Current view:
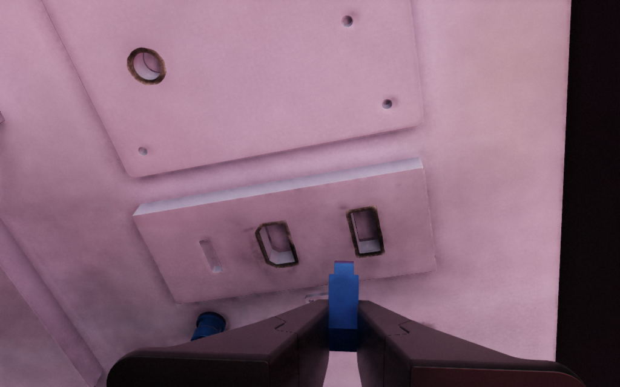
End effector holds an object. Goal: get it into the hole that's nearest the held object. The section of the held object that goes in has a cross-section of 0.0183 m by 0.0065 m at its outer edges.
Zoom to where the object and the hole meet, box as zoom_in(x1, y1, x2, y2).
zoom_in(220, 157, 450, 387)
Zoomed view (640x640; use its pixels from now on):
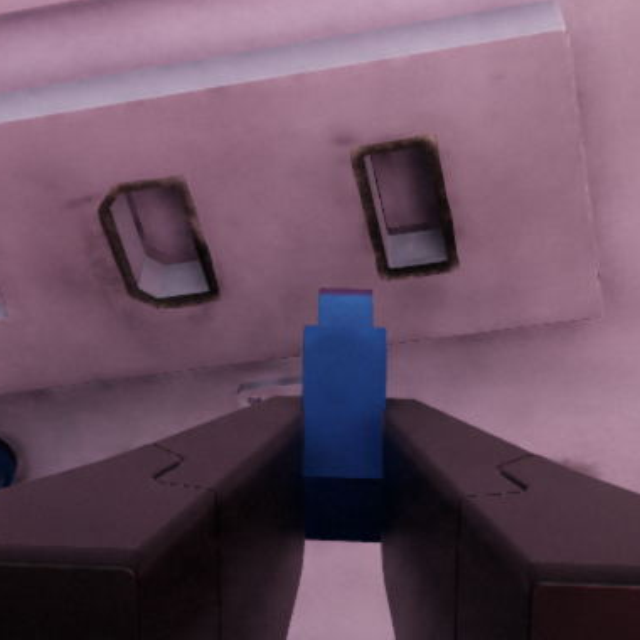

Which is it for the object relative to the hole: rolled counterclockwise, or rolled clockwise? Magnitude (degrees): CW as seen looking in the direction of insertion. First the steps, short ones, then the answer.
Across its leading end, its midline runs from (319, 346) to (371, 347)
Matched to the hole, that would run from (320, 350) to (371, 343)
So it's rolled about 12° clockwise
Answer: 12° clockwise

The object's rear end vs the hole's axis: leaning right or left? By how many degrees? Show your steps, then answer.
Leading end at (345, 346)
20 mm back along its center line: (343, 465)
If it were straight, that would be at (344, 468)
The difference has a component of 0.6 px left
At about 8.98 px/mm, that's 0.6 / 8.98 = 0.1 mm
Its rear end leans asin(0.1 / 20) = 0° that way
Answer: 0°

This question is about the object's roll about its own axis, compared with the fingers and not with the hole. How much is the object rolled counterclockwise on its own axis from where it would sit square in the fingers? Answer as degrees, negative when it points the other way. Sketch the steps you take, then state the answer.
Across its leading end, its midline runs from (319, 346) to (371, 347)
Square in the fingers, that would run from (319, 346) to (371, 347)
So it's rolled about 0°
Answer: 0

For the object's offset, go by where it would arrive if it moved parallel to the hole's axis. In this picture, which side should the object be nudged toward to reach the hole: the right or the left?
It should be nudged toward the right.

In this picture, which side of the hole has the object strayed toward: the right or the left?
It has strayed toward the left.

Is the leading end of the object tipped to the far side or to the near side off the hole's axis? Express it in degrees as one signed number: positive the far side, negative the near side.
1

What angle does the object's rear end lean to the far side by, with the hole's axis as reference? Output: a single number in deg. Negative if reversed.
-1

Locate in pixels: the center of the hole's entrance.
(406, 211)

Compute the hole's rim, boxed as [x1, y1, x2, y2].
[362, 145, 449, 272]

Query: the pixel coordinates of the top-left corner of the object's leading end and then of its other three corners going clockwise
(319, 288), (372, 289), (370, 402), (319, 401)

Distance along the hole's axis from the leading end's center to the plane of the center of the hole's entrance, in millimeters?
27.1 mm

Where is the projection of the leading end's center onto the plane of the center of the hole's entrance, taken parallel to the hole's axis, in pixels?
(346, 217)

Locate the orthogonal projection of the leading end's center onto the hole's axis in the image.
(413, 340)
